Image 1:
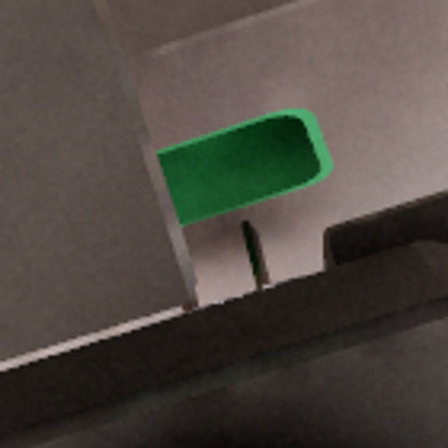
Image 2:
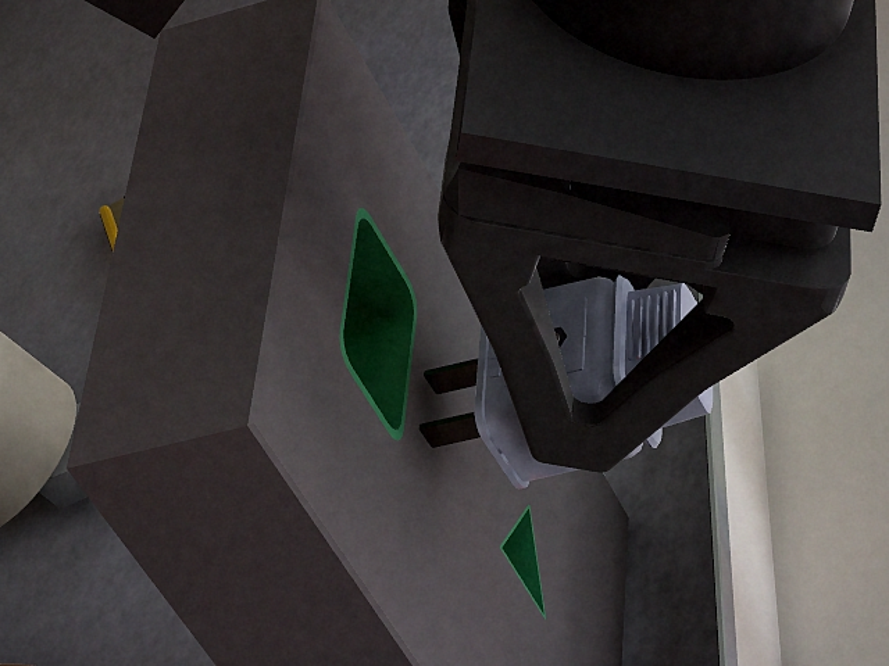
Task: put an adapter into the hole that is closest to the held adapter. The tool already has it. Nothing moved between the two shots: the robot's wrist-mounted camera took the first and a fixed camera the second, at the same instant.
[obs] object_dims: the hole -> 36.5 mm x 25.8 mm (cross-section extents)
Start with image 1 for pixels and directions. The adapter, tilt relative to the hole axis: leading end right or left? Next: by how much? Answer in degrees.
right, 0.7°
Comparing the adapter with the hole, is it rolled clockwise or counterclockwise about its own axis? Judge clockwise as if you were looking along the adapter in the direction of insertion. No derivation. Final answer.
counterclockwise
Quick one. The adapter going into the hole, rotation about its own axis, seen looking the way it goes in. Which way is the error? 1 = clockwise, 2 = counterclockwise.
2
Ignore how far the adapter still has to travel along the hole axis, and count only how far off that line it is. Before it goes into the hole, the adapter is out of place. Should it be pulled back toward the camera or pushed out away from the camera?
Pulled back
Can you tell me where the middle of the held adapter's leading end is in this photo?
(213, 238)
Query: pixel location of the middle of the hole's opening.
(201, 181)
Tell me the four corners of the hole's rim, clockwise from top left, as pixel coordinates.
(61, 185), (298, 108), (325, 177), (117, 244)
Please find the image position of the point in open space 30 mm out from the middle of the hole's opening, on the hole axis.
(247, 364)
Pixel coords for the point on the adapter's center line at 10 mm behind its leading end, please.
(226, 291)
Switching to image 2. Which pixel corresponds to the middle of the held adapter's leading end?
(427, 409)
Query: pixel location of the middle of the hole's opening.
(379, 323)
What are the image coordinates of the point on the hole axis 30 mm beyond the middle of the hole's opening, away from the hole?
(529, 286)
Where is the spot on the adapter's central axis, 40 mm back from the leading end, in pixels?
(624, 364)
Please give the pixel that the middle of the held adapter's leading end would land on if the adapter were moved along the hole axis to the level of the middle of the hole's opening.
(423, 410)
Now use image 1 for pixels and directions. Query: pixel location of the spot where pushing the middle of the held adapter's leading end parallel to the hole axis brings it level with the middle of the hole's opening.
(212, 234)
